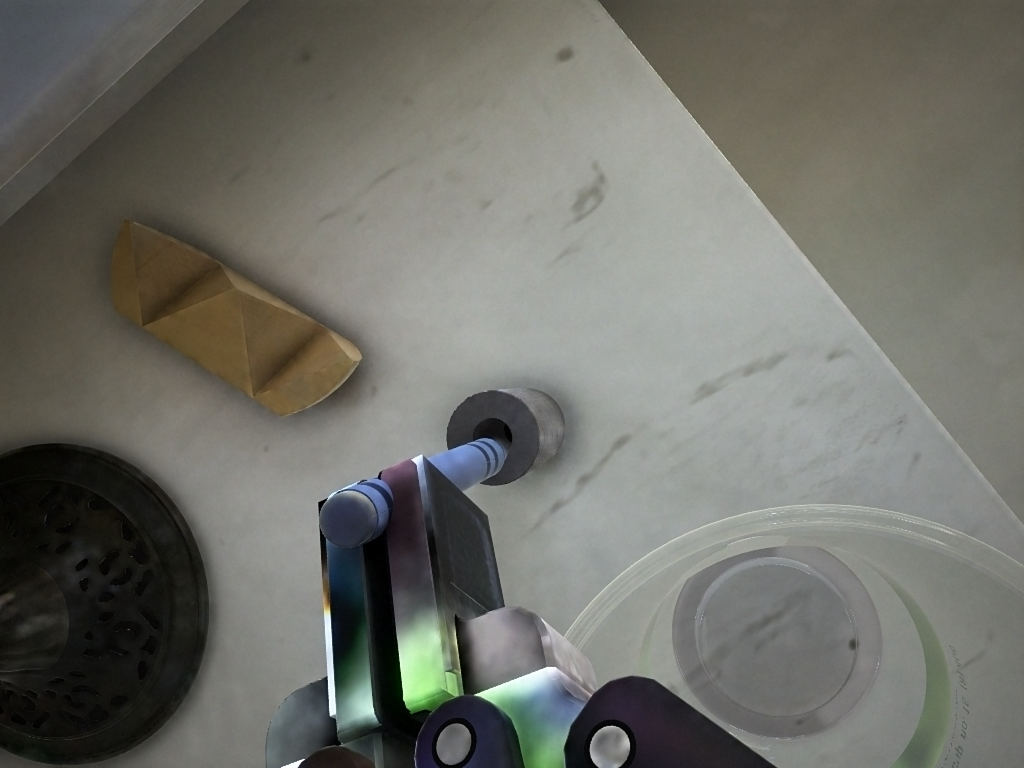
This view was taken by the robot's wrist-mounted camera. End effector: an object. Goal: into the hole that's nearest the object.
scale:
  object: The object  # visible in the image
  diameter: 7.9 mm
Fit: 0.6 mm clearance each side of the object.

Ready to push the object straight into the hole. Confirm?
Not yet. Tilt the object's back end 4 degrees right and 2 degrees up in the image, pivoting on its leading end. Shift the object 3.3 mm left and 2.3 mm up in the image. Then slide it straight in.
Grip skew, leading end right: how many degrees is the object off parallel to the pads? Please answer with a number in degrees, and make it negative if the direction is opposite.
0
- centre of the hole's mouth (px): (492, 438)
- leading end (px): (500, 450)
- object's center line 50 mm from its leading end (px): (425, 484)
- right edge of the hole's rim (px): (512, 438)
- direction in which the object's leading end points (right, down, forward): [0.24, -0.04, 0.97]
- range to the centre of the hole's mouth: 21.6 cm
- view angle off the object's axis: 16 degrees
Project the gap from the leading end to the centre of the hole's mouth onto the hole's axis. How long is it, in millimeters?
Unclear when looking along the axis: about 0 to 15 mm. A side view would help.
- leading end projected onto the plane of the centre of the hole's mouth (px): (506, 448)
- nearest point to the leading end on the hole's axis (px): (485, 440)
